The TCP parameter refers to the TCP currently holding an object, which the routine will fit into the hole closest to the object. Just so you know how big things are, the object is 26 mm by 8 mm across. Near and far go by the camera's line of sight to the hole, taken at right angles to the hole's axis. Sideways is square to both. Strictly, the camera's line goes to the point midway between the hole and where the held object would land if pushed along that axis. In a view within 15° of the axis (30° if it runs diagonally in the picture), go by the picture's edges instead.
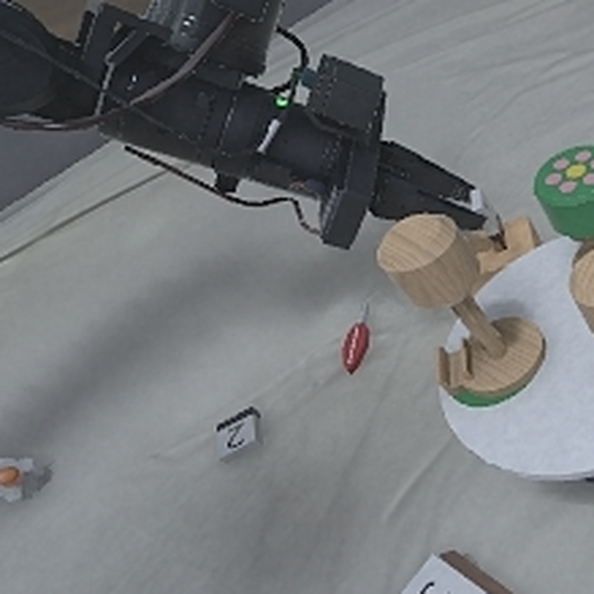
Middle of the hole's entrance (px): (499, 240)
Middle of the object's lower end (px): (498, 232)
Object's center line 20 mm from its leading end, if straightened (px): (487, 213)
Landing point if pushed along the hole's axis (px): (501, 237)
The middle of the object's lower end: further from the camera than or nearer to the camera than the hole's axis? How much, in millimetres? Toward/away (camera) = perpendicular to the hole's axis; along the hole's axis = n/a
Hard to tell from this view: probably between 2.0 mm nearer and 13.0 mm further. A closer look or another angle would help.
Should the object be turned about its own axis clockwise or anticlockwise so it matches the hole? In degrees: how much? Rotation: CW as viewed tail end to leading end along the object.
Hard to tell from this view: somewhere between 10° clockwise and 22° anticlockwise. A closer look or another angle would help.
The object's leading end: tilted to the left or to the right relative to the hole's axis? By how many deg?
3° right
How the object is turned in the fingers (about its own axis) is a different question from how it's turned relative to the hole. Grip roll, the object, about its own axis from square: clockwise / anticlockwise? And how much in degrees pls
Can't tell exactly from this view: somewhere between 4° clockwise and 28° anticlockwise. A closer look or another angle would help.
